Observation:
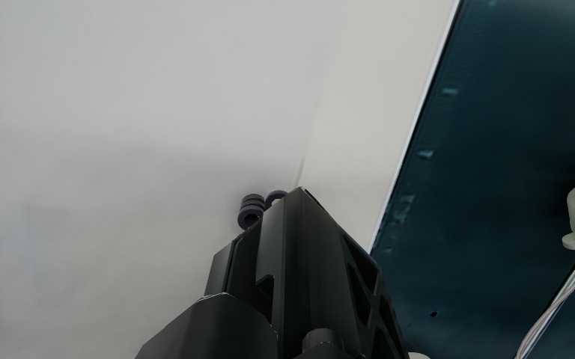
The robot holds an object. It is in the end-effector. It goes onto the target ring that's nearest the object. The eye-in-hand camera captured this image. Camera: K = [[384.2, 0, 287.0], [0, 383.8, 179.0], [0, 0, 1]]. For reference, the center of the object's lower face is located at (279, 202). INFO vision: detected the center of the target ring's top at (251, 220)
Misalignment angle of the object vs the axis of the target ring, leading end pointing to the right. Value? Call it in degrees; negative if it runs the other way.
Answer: 5.5
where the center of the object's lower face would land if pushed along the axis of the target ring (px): (278, 199)
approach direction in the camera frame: [-0.10, -0.45, 0.89]
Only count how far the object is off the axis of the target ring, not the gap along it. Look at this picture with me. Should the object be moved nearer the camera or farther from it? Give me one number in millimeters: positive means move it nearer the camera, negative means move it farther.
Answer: -7 mm
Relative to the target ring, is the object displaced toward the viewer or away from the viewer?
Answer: Toward the viewer
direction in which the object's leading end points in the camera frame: [0.00, -0.43, 0.90]
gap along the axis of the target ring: 0.2 cm
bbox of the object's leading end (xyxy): [264, 189, 293, 215]
